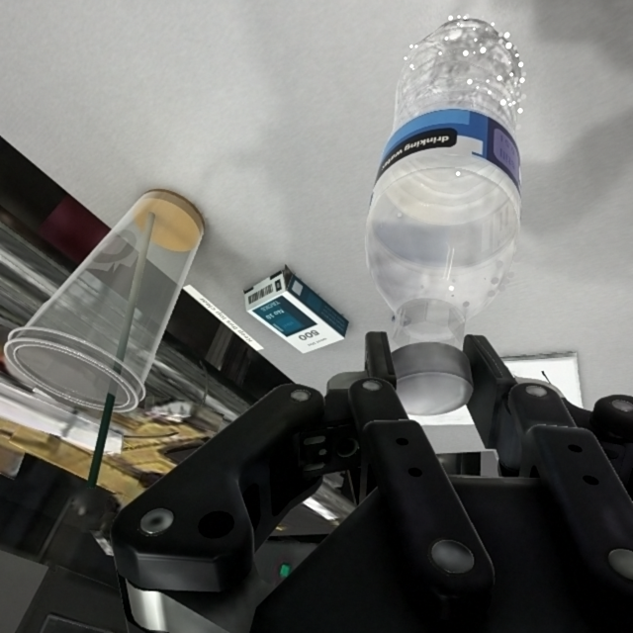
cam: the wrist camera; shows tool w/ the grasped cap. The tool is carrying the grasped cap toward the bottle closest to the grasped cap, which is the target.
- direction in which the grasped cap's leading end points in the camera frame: [0.05, -0.78, 0.62]
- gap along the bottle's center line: 8 mm
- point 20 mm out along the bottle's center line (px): x=420, y=390
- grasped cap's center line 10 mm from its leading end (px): x=427, y=391
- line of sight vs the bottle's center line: 54°
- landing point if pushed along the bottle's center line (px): x=426, y=345

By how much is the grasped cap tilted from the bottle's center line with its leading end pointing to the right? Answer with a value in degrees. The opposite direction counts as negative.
-11

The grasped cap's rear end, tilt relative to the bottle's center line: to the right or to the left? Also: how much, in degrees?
11° right

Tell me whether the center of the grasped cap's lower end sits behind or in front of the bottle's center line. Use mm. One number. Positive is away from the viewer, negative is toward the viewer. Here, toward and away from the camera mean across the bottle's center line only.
3

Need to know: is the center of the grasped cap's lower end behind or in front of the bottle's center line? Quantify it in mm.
3 mm behind
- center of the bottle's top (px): x=426, y=340
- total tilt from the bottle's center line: 11°
